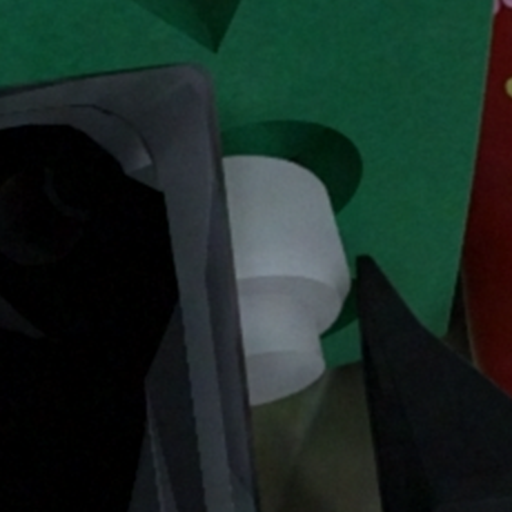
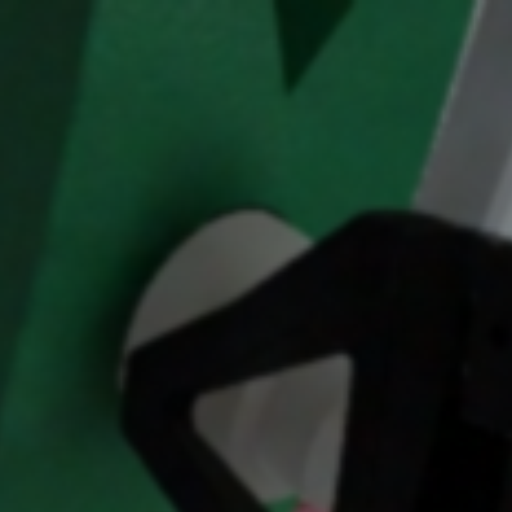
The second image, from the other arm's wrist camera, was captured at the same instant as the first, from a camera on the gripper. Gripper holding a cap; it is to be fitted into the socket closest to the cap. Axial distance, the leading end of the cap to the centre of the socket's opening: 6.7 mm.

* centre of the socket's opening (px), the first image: (256, 194)
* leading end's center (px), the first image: (219, 227)
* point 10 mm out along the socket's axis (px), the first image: (267, 235)
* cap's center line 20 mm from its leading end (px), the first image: (239, 316)
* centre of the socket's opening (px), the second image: (218, 324)
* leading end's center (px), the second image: (216, 332)
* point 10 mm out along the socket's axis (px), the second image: (258, 353)
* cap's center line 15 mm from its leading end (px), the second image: (278, 379)
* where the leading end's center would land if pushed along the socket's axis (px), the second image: (189, 313)
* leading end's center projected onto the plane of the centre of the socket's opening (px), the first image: (213, 199)
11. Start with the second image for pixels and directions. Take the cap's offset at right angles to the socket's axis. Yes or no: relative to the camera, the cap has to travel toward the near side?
No
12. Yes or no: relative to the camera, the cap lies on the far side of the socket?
No
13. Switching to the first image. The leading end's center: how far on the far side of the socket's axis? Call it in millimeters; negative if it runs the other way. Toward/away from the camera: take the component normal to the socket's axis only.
-2.2
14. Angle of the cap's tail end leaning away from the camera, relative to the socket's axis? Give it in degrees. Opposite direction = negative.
0
